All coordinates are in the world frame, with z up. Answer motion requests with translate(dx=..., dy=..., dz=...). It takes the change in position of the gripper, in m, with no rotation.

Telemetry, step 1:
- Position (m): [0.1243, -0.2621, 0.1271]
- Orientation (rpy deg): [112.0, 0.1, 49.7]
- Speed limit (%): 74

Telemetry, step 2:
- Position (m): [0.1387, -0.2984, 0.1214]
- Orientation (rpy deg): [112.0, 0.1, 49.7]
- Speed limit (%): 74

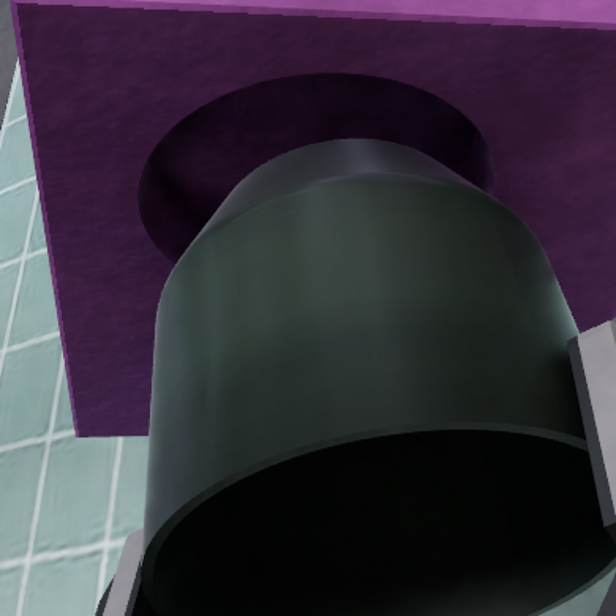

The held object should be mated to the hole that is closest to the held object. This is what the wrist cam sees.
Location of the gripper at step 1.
[0.1243, -0.2621, 0.1271]

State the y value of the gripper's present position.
-0.2984

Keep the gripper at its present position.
translate(dx=0.0000, dy=0.0000, dz=0.0000)
